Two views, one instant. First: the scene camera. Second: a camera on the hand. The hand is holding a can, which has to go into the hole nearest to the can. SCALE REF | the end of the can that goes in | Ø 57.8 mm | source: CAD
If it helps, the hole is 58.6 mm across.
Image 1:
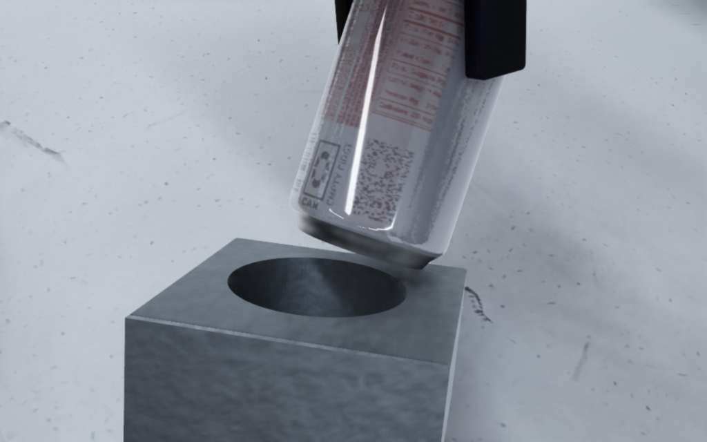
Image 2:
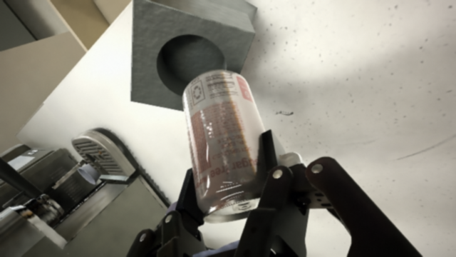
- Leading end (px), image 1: x=359, y=248
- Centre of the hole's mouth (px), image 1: x=318, y=284
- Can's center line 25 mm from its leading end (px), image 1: x=382, y=180
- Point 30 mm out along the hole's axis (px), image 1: x=324, y=194
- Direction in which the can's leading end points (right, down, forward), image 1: [-0.31, 0.95, 0.05]
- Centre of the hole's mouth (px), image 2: x=192, y=69
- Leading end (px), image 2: x=214, y=89
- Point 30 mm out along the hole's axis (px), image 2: x=190, y=89
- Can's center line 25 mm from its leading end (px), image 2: x=220, y=111
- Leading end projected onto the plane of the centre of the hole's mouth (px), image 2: x=214, y=84
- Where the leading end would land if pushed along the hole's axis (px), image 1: x=358, y=269
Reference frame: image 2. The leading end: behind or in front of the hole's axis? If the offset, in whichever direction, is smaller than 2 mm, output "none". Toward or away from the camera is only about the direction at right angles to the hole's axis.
Behind
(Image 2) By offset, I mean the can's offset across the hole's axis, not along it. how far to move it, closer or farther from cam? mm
closer, 13.7 mm
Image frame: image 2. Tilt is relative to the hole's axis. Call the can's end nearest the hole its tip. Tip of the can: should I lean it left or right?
Right.
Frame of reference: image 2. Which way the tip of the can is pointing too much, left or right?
It points too much to the left.
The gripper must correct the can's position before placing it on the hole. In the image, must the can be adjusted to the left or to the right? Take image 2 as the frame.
To the left
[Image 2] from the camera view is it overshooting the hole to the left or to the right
to the right
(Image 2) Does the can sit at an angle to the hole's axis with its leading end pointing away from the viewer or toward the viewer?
Toward
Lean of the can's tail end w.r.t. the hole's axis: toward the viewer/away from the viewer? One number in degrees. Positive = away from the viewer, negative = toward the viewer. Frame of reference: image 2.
14
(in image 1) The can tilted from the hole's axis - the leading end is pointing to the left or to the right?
Left
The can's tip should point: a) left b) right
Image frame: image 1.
b
